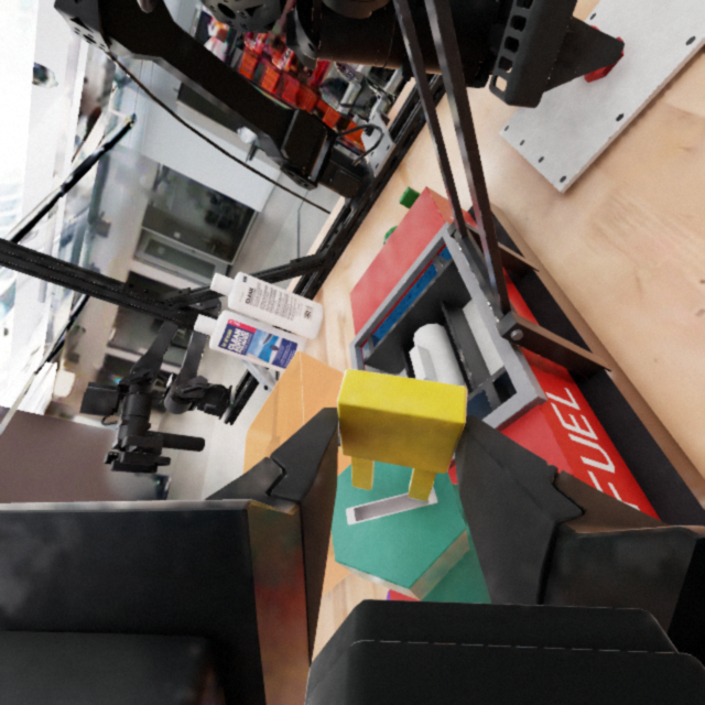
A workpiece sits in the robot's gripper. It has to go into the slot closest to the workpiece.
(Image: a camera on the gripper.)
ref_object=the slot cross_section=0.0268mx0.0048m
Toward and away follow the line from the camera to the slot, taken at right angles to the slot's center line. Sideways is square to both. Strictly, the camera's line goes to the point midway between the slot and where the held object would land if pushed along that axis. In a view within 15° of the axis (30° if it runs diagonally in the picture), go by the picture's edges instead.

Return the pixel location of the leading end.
[389, 492]
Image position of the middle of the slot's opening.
[390, 505]
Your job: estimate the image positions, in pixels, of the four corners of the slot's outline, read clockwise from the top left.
[353, 508], [425, 489], [429, 503], [355, 521]
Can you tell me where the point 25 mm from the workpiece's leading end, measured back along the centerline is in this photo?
[393, 460]
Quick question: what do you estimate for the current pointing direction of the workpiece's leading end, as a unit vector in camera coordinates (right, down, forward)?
[0.02, 0.65, 0.76]
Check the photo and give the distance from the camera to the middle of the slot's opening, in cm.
15.5 cm
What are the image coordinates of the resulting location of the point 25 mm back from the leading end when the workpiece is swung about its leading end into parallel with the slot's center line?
[374, 465]
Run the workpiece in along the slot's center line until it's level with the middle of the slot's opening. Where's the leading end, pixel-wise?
[392, 496]
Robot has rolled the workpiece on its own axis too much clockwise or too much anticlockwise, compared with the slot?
clockwise
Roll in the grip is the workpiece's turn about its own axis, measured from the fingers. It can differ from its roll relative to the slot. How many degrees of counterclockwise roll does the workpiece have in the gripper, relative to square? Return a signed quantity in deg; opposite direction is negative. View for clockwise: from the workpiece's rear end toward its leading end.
-10
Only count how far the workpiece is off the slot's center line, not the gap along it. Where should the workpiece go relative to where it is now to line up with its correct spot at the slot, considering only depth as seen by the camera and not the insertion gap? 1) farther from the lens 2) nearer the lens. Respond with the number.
2
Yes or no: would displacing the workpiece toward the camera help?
Yes
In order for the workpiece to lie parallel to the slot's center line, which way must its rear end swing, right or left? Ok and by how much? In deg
13 degrees left
